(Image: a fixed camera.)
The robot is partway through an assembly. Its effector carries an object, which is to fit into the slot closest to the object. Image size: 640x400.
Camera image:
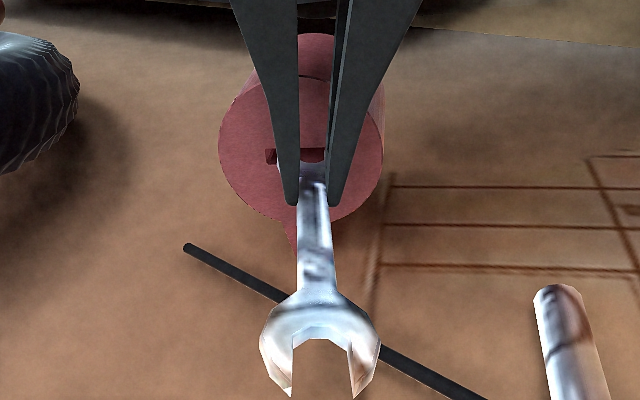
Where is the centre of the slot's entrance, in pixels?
[299, 156]
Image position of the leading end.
[309, 150]
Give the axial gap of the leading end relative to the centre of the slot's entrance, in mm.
2.1
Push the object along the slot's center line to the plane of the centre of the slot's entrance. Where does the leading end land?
[310, 147]
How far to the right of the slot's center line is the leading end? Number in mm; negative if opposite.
2.9
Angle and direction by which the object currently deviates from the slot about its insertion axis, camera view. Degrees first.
8° clockwise
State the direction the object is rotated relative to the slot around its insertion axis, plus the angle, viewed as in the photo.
clockwise, 8°
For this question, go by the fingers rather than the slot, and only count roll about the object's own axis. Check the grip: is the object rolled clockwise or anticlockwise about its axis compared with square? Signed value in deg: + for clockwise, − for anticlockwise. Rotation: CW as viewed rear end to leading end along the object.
1
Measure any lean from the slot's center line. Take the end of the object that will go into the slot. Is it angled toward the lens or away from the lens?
Away from the lens
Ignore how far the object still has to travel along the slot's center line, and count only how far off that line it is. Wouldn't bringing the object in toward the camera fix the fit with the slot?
No
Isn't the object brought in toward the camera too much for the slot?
Yes
